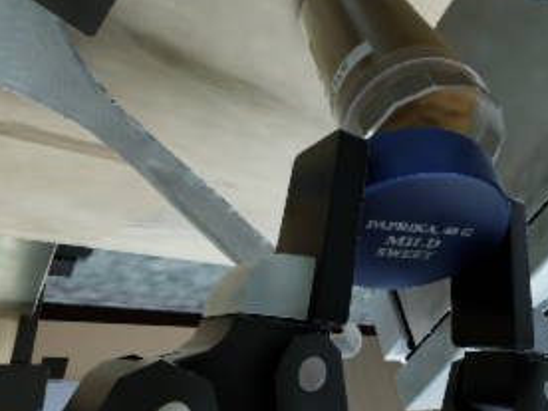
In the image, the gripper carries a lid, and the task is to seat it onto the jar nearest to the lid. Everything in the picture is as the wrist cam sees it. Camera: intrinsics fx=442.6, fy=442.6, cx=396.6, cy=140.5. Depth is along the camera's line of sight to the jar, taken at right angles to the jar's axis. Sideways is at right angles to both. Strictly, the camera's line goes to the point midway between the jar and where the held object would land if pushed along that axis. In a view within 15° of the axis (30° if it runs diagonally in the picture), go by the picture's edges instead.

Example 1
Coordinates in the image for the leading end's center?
x=404, y=196
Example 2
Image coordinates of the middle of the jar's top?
x=434, y=153
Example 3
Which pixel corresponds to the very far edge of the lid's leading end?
x=432, y=241
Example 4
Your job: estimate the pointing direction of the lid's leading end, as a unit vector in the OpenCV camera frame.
[-0.17, -0.68, 0.72]
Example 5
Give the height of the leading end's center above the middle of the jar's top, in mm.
6.9 mm
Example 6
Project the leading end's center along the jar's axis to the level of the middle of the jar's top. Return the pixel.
x=396, y=179
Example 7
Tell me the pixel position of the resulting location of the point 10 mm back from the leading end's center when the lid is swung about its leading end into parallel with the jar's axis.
x=417, y=224
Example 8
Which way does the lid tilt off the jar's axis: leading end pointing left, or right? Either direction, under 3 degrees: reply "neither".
right
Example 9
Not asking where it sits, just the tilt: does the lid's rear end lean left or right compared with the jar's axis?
left
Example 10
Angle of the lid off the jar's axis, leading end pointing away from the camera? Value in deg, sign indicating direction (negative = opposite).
-3
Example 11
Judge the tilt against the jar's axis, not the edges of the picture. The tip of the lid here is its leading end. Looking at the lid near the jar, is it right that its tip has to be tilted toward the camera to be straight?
No
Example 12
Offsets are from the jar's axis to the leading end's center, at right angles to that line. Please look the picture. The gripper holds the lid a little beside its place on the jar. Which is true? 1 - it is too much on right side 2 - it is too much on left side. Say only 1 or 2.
2
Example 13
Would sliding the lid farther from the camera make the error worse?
Yes
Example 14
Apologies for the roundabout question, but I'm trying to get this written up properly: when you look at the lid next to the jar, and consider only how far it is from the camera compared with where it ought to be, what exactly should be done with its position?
Move it closer to the camera
